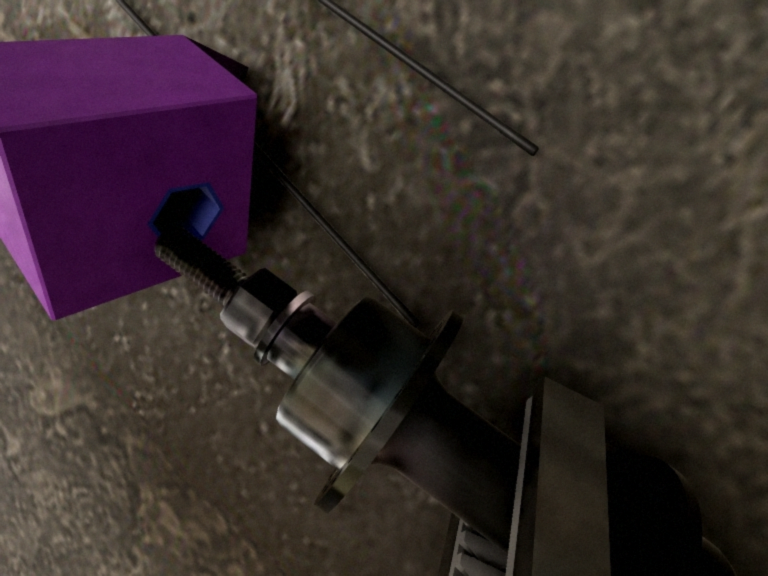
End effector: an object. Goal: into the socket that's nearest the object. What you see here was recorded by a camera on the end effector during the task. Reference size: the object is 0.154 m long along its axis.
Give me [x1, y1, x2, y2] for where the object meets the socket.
[0, 0, 470, 470]
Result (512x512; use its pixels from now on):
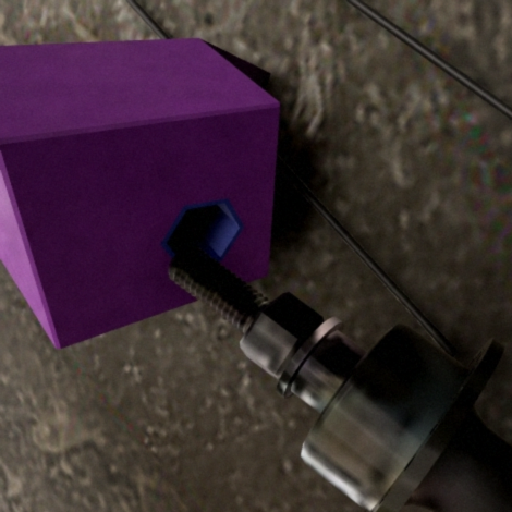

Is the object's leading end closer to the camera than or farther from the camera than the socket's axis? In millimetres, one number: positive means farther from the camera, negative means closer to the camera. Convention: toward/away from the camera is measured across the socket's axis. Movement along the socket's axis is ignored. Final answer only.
-5.1

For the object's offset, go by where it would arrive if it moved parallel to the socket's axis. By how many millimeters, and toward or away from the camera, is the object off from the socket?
5.1 mm toward the camera.

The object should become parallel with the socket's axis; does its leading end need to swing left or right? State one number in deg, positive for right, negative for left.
11

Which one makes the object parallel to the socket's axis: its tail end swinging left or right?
Left

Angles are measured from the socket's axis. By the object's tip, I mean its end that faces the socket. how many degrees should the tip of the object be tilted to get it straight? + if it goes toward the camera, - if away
-17°

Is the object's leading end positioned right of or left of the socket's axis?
Left
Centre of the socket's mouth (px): (204, 235)
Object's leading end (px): (181, 260)
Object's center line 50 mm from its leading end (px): (406, 428)
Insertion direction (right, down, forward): [-0.67, -0.62, 0.41]
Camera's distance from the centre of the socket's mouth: 11.5 cm
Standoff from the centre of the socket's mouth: 6.6 mm
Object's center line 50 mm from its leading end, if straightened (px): (355, 464)
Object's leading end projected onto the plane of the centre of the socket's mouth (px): (163, 239)
